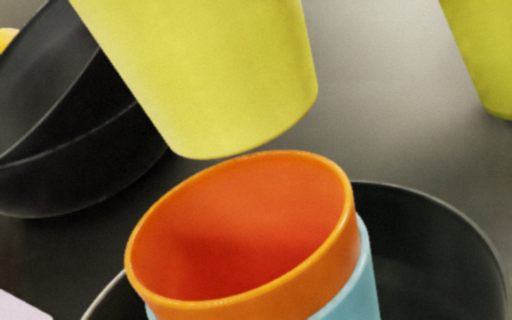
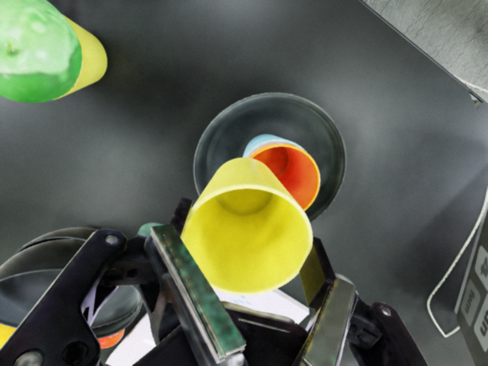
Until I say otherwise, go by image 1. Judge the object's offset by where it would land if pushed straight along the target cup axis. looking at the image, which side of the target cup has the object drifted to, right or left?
right

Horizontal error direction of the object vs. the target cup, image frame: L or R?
R

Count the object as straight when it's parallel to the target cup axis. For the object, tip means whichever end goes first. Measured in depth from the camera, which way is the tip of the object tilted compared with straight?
Toward the camera

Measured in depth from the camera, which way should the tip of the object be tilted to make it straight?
Away from the camera

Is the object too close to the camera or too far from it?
Too far
